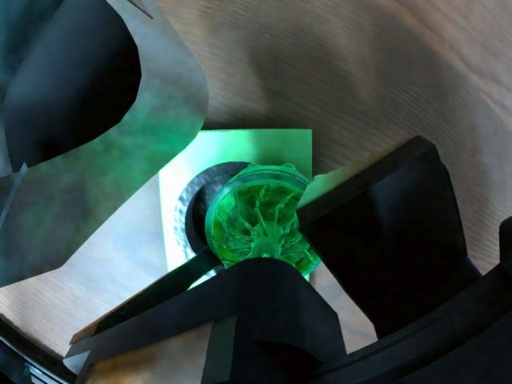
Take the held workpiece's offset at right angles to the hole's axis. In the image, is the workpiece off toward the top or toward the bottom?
Top
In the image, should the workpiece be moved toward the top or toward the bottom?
Bottom
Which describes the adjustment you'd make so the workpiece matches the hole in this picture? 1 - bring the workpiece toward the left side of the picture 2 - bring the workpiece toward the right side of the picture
1
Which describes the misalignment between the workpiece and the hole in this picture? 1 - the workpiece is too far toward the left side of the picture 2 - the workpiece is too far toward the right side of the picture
2
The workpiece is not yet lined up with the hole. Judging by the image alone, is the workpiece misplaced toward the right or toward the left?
Toward the right
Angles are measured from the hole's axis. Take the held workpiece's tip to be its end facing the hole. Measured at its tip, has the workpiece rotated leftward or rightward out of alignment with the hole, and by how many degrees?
Rightward, 10°
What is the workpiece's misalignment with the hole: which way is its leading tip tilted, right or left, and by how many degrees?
Right, 10 degrees
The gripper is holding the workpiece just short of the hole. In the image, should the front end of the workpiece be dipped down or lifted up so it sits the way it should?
down
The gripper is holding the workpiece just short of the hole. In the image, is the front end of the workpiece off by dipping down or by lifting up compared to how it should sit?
up
